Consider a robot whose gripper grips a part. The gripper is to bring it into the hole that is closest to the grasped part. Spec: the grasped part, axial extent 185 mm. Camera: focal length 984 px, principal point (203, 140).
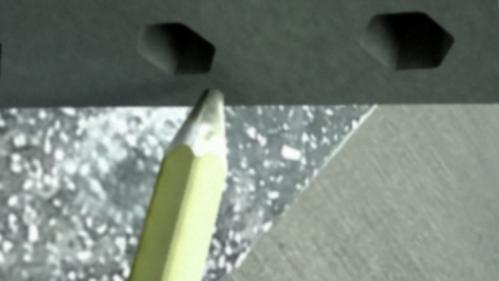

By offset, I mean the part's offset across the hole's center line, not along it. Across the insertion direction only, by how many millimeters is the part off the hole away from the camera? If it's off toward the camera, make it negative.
+2.6 mm
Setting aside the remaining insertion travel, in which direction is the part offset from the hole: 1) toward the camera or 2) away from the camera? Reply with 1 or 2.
2
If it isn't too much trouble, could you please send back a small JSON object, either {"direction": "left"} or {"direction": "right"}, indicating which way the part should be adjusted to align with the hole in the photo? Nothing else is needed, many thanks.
{"direction": "left"}
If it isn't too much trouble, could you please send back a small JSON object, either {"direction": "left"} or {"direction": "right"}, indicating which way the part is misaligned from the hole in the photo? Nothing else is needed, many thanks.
{"direction": "right"}
